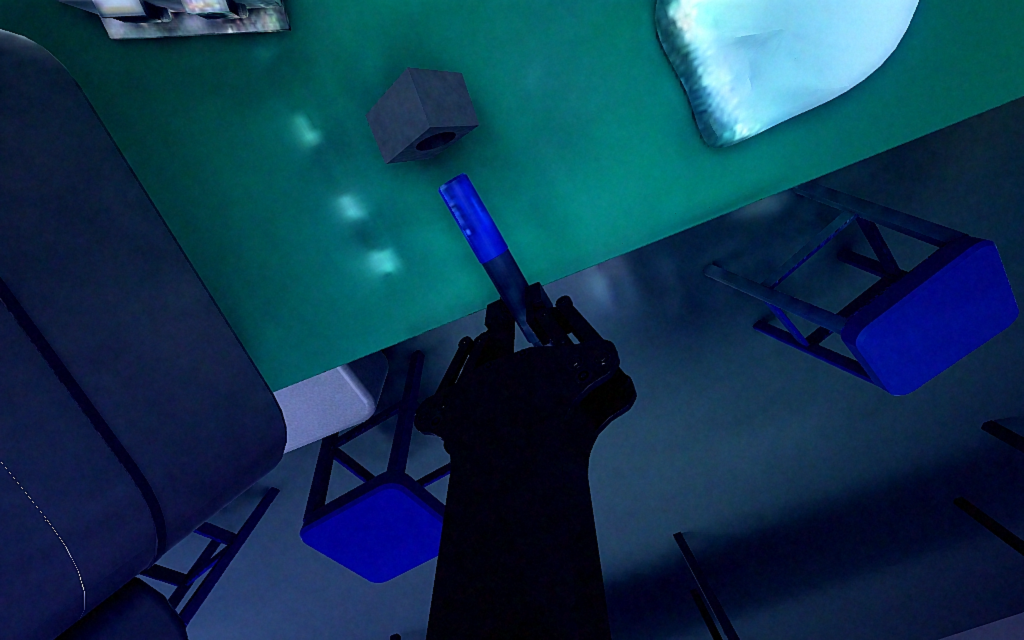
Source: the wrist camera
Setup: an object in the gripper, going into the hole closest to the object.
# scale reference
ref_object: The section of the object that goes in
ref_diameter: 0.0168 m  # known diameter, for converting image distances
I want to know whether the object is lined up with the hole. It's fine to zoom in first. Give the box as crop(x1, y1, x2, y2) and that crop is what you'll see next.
crop(370, 110, 570, 310)
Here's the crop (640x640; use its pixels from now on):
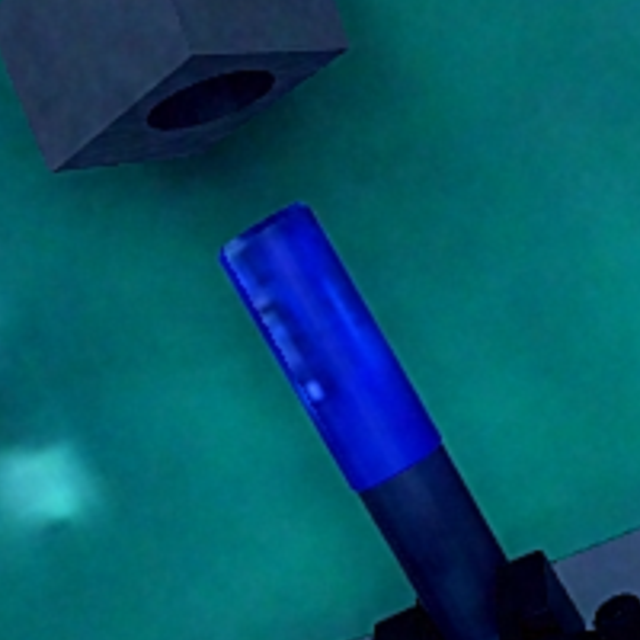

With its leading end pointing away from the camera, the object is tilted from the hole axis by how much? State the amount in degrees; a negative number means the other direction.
-6.0

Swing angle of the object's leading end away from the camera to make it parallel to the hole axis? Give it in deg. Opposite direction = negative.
6.0
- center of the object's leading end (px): (259, 225)
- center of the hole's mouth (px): (211, 100)
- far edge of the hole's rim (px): (217, 119)
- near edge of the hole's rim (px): (203, 80)
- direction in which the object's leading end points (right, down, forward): [-0.49, -0.81, -0.33]
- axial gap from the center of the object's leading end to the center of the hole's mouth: 19.4 mm
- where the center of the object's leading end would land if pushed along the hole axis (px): (211, 96)
